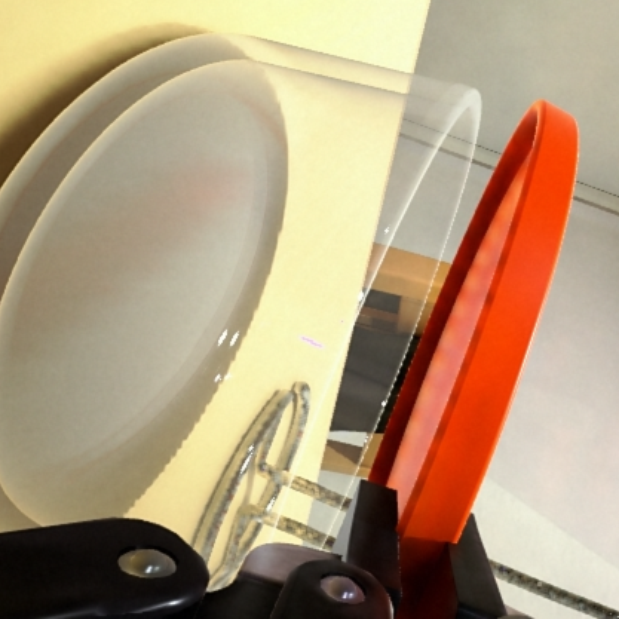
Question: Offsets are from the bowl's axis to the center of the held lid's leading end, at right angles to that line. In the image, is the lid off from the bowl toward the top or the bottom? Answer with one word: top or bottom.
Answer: top
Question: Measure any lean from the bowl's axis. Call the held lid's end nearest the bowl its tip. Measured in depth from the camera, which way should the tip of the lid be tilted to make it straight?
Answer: Away from the camera
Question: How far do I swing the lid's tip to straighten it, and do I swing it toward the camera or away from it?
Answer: 5.3°, away from the camera
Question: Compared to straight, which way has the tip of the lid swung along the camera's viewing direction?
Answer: Toward the camera
